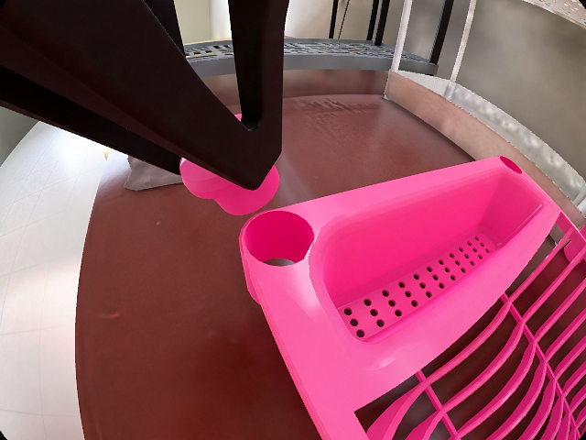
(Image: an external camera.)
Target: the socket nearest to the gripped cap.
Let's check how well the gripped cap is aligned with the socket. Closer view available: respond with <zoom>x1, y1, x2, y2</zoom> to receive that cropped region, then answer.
<zoom>180, 110, 380, 310</zoom>
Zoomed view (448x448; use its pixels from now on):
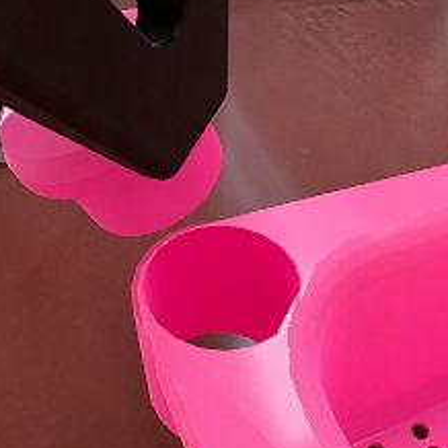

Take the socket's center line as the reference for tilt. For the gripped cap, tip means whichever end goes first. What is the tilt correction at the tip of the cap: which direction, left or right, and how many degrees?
Left, 21°

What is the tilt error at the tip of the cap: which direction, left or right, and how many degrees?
Right, 21°

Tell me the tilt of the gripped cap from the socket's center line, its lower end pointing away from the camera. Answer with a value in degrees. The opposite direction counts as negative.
8

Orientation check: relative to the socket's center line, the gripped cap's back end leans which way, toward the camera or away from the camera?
Toward

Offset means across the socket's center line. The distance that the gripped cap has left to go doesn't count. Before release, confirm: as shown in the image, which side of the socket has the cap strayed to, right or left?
Left

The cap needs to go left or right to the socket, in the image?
Right

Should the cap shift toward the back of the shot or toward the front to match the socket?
Toward the front
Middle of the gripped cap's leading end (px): (152, 173)
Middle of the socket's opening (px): (222, 282)
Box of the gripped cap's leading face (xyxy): [87, 118, 222, 235]
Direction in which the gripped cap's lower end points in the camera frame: [0.28, 0.52, 0.81]
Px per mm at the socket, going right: 6.6
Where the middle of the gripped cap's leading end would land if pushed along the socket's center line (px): (157, 230)
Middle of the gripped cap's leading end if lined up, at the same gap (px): (224, 225)
